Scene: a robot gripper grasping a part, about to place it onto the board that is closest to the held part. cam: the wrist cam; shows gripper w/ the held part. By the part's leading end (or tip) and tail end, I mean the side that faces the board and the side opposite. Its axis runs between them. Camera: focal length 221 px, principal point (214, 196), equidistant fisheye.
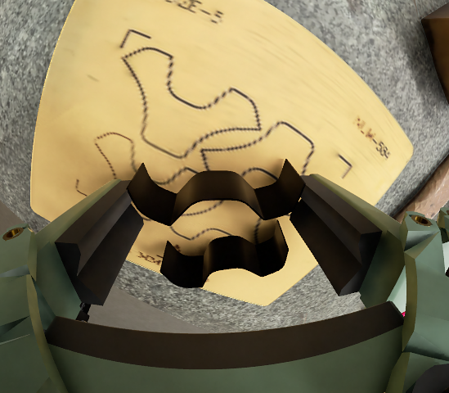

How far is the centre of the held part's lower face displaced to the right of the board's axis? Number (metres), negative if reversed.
0.003
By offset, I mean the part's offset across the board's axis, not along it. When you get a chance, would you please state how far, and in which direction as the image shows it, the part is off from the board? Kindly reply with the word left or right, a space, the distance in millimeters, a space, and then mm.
right 3 mm
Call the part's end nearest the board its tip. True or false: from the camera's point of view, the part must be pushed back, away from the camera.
True
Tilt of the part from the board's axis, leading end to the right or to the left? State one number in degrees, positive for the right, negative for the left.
-2
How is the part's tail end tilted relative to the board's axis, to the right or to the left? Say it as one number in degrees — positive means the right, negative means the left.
2
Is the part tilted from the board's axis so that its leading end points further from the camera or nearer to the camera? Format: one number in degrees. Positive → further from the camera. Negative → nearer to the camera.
-1
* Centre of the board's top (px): (210, 176)
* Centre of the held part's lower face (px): (215, 177)
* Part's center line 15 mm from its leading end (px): (216, 193)
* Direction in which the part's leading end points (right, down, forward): [-0.02, -0.53, 0.85]
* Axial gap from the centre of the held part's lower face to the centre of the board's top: 0.003 m
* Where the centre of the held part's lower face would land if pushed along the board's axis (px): (215, 174)
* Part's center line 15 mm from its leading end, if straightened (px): (215, 193)
